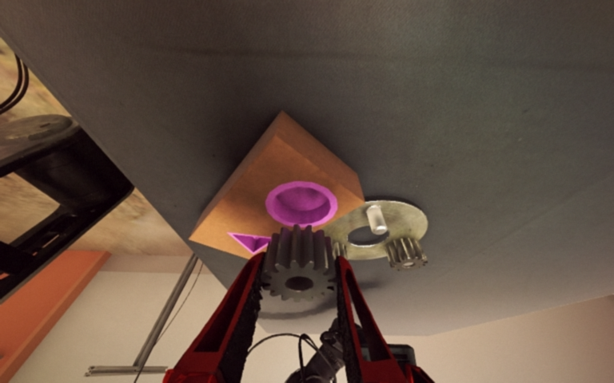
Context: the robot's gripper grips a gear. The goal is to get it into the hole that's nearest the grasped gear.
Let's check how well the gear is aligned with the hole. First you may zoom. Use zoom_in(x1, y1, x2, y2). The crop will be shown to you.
zoom_in(220, 140, 400, 320)
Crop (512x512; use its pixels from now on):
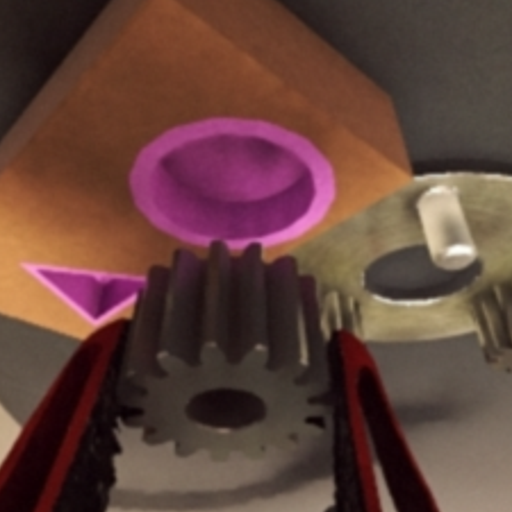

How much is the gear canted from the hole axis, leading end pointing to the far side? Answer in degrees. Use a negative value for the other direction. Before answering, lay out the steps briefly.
Leading end at [229, 303]
20 mm back along its center line: [227, 384]
If it were straight, that would be at [225, 393]
The difference has a component of 6.9 px to the near side
At about 1.76 px/mm, that's 6.9 / 1.76 = 3.9 mm
Its back end leans asin(3.9 / 20) = 11° that way, so its leading end points to the far side
Answer: 11

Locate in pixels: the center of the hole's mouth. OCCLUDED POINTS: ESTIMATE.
[232, 193]

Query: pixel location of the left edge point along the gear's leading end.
[137, 301]

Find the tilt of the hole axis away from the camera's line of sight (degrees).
51°

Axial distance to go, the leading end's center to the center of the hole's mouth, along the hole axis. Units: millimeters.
33.3 mm

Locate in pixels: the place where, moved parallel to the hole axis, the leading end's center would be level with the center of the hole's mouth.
[233, 192]
